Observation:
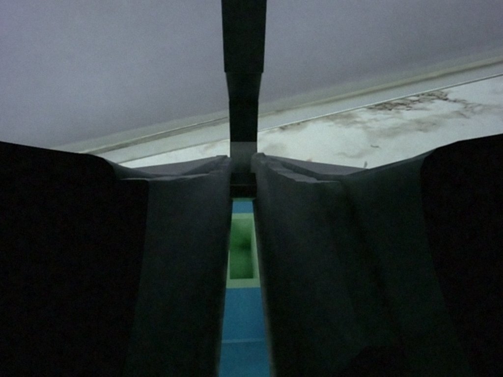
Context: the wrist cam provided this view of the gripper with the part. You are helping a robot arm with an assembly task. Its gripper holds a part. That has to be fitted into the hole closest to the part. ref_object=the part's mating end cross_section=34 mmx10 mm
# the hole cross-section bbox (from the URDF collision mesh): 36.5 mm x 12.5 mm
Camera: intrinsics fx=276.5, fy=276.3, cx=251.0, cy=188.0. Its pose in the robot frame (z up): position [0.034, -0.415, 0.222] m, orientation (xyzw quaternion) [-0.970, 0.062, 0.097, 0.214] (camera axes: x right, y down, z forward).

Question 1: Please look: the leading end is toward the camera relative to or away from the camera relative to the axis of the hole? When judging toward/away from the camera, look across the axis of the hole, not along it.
Toward

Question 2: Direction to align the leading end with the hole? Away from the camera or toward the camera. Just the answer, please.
Away

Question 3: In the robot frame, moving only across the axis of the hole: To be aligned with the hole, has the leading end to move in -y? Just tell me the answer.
No

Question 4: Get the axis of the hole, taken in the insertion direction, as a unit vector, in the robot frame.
[-0.26, -0.42, -0.87]

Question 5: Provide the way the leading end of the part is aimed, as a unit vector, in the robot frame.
[-0.25, -0.42, -0.87]

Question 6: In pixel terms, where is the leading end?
(243, 201)

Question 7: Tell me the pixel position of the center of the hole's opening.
(242, 245)

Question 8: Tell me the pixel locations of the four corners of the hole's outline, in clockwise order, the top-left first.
(229, 219), (252, 218), (257, 278), (229, 279)

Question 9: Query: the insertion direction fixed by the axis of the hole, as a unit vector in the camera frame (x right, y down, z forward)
[-0.04, 0.77, 0.64]

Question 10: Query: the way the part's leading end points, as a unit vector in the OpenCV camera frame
[-0.02, 0.77, 0.64]

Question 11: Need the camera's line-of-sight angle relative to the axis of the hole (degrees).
39

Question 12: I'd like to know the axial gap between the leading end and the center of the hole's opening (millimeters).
37.3

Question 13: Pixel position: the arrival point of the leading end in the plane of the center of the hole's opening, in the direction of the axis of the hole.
(242, 260)
